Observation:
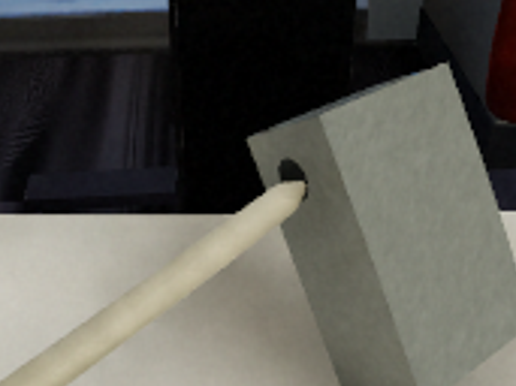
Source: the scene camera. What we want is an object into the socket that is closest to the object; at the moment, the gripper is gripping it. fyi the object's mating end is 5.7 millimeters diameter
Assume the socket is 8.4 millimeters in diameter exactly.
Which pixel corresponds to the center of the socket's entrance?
(293, 180)
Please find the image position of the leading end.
(301, 186)
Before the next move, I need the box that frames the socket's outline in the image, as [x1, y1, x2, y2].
[278, 158, 308, 201]
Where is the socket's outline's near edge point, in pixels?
(304, 174)
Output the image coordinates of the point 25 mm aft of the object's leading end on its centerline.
(207, 256)
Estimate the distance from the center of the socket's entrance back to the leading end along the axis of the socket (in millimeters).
1.9
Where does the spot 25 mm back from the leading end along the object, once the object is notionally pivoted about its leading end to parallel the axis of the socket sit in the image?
(182, 241)
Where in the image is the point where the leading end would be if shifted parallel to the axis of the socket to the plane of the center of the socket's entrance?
(309, 182)
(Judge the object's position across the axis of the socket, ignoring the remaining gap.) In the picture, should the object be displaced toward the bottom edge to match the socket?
No
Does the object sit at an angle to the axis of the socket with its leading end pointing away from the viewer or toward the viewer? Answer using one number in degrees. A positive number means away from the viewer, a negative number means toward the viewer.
11
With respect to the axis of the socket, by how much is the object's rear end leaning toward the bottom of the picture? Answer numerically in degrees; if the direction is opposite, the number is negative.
9
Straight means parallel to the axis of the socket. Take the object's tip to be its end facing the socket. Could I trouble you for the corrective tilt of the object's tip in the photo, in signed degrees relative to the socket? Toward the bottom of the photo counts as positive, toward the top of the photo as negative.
+9°
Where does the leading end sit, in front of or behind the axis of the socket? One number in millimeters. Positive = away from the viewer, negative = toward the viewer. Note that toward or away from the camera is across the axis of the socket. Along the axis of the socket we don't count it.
-4.6
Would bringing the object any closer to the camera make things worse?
Yes
